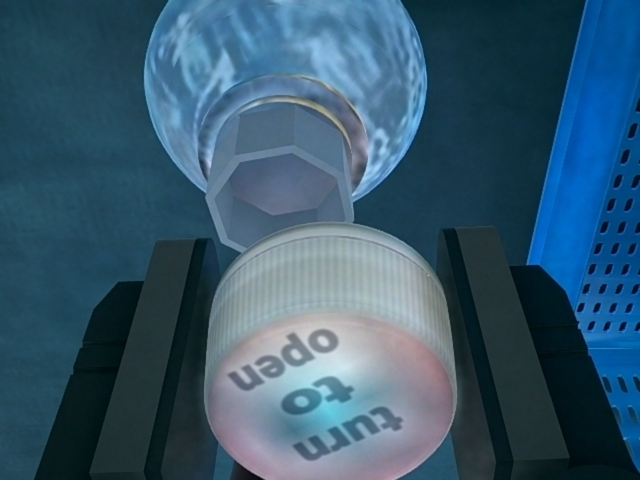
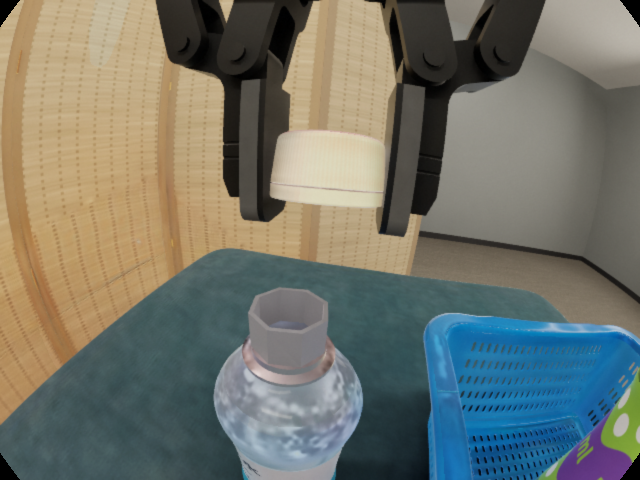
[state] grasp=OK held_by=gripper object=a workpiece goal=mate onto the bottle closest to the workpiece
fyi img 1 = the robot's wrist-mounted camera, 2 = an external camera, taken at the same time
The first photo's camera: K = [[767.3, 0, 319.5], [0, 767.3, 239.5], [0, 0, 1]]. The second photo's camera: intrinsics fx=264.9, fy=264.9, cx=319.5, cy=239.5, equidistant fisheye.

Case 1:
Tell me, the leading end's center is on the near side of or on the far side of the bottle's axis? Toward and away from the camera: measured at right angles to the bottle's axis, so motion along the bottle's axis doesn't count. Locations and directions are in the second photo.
Far side

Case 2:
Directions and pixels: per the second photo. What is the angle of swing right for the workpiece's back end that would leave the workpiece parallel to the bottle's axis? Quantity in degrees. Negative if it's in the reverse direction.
0

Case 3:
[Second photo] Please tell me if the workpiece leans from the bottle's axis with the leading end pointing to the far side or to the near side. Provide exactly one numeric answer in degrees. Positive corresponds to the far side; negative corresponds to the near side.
-6

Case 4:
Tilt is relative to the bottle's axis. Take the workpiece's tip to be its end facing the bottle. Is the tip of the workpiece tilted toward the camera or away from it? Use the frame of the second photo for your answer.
toward
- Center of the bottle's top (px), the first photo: [280, 209]
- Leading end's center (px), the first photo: [329, 321]
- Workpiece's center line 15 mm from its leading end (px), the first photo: [330, 401]
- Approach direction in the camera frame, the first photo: [-0.01, -0.61, 0.79]
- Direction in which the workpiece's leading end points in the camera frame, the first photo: [0.01, -0.53, 0.85]
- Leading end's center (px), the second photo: [326, 199]
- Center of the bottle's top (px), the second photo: [289, 307]
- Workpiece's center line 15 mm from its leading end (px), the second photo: [331, 145]
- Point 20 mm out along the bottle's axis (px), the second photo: [291, 247]
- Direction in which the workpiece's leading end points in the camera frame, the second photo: [-0.08, 0.97, 0.24]
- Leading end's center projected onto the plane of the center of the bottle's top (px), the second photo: [317, 303]
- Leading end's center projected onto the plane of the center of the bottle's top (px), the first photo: [325, 181]
